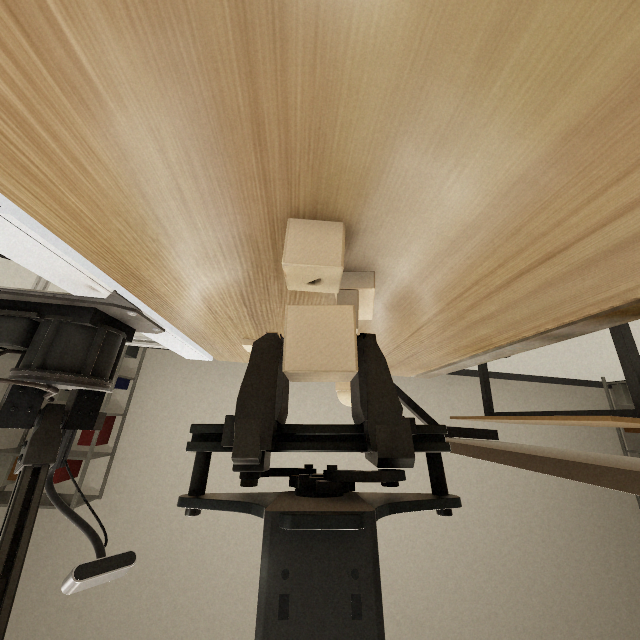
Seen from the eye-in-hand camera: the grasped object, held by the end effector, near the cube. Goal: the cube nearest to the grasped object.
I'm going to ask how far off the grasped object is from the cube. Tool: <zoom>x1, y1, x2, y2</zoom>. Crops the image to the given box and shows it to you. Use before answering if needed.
<zoom>220, 220, 420, 420</zoom>
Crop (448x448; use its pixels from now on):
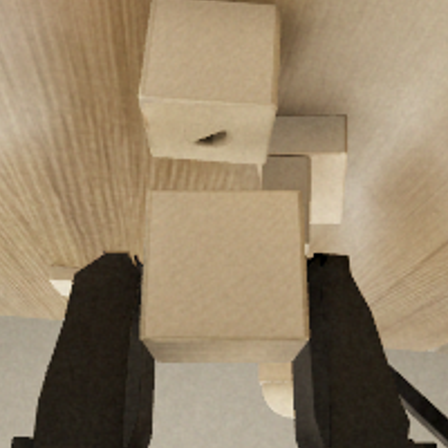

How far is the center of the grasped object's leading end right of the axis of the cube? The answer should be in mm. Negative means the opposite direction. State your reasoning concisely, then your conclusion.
Leading end at (225, 216), cube at (207, 136)
Gap along the axis ≈ 23.7 mm
Pushed straight on, it lands at (232, 122)
Its miss has a component of 23.3 px right
Scale that way ≈ 4.17 px/mm
Offset = 23.3 / 4.17 = 5.6 mm
So: +5.6

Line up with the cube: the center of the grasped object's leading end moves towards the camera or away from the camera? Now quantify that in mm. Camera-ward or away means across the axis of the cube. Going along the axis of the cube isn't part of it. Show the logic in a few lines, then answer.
Leading end at (225, 216), cube at (207, 136)
Gap along the axis ≈ 23.7 mm
Pushed straight on, it lands at (232, 122)
Its miss has a component of 16.2 px towards the camera
Scale that way ≈ 2.06 px/mm
Offset = 16.2 / 2.06 = 7.9 mm
So: Away, 7.9 mm

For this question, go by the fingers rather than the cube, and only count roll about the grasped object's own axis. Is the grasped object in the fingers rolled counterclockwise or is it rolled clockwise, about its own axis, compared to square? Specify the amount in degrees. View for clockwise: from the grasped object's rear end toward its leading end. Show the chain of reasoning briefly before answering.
Across its leading end, its midline runs from (155, 216) to (295, 216)
Square in the fingers, that would run from (154, 216) to (295, 216)
So it's rolled about 1° counterclockwise
So: Counterclockwise, 1°

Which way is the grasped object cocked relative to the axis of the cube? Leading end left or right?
Left

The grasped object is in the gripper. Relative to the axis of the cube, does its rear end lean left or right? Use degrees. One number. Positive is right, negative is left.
+4

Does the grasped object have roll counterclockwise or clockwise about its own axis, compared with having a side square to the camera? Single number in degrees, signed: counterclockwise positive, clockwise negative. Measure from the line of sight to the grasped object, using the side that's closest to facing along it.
0
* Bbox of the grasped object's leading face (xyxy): [147, 188, 304, 239]
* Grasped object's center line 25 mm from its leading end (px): (225, 330)
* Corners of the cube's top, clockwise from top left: (137, 98), (278, 109), (266, 167), (149, 158)
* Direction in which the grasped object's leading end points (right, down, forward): [0.00, -0.94, 0.35]
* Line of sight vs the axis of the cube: 62°
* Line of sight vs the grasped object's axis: 69°
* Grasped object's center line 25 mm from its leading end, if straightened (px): (217, 330)
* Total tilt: 4°
